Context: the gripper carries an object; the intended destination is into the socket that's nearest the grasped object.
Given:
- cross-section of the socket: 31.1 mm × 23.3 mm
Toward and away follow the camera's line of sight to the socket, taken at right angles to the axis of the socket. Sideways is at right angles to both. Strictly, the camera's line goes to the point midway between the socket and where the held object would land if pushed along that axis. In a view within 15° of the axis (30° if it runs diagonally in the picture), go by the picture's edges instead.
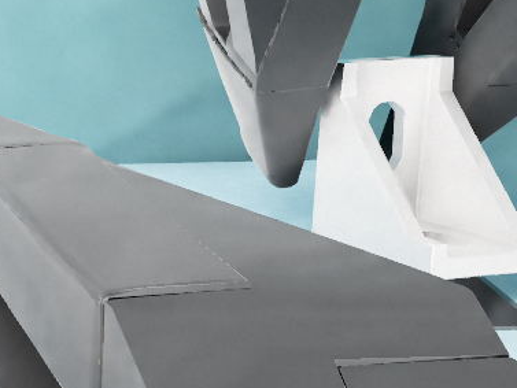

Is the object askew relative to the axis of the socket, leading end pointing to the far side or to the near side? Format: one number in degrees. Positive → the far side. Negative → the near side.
-7
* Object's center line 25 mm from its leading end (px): [438, 82]

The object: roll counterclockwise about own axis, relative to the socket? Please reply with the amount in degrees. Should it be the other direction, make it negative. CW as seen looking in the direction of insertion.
+13
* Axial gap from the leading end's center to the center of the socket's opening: 6 mm

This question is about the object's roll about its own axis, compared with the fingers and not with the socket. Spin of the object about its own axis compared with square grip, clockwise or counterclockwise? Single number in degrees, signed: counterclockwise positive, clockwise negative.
+11

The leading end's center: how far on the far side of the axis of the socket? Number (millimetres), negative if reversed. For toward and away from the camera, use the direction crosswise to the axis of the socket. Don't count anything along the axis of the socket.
-2

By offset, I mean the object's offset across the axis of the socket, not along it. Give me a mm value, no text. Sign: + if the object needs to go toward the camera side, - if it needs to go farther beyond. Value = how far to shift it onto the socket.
-2
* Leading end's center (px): [425, 255]
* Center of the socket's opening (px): [412, 287]
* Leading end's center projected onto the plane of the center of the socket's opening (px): [419, 293]
